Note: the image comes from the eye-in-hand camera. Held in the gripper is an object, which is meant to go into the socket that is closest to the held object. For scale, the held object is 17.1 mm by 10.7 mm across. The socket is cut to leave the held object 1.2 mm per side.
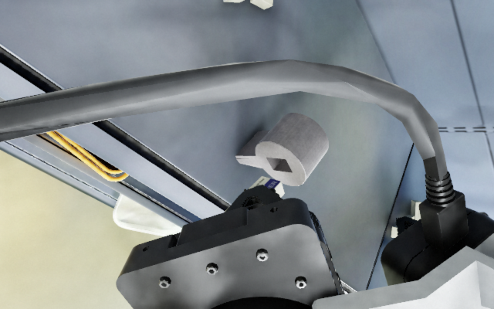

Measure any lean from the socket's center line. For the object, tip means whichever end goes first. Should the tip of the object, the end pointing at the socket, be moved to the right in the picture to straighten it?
No
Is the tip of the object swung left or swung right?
It's swung right.
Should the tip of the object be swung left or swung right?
It should be swung left.
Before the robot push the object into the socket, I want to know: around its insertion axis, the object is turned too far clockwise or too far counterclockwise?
Too far clockwise
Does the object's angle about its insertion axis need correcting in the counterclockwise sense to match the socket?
Yes.
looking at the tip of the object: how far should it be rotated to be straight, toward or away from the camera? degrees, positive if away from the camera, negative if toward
-6°
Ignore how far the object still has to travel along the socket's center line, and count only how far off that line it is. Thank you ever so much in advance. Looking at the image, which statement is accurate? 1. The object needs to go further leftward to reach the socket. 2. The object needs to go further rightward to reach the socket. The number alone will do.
1
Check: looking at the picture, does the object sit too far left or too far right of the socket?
Too far right
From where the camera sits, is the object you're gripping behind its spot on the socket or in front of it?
In front
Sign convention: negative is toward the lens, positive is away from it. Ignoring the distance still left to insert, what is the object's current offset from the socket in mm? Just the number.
-8
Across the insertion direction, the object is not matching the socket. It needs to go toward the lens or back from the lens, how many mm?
Back from the lens, 8 mm.
